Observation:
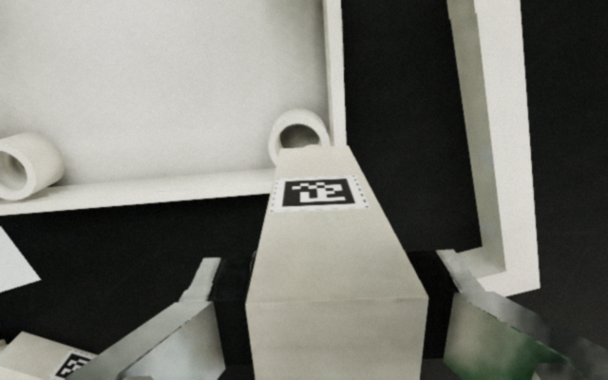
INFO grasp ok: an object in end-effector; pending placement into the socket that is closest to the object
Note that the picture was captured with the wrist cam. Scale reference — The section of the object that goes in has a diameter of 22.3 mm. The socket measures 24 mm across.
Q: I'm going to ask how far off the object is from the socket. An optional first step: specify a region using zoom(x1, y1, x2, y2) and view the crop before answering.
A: zoom(250, 100, 400, 250)
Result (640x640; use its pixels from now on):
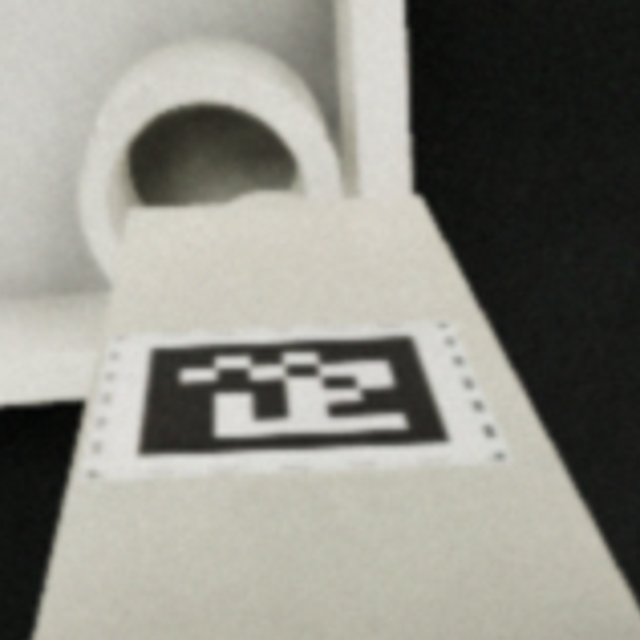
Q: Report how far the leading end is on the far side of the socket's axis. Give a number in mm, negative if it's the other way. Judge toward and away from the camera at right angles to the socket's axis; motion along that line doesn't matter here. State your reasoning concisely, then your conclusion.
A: Leading end at [271, 268], socket at [206, 201]
Gap along the axis ≈ 4.0 mm
Pushed straight in, it lands at [270, 258]
Its miss has a component of 61.1 px farther from the camera
Scale that way ≈ 7.78 px/mm
Offset = 61.1 / 7.78 = 7.9 mm
=> 7.9
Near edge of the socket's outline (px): [200, 102]
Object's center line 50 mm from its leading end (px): [290, 429]
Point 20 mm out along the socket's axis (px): [205, 246]
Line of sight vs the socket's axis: 14 deg
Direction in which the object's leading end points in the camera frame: [-0.01, -0.37, 0.93]
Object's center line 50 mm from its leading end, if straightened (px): [291, 431]
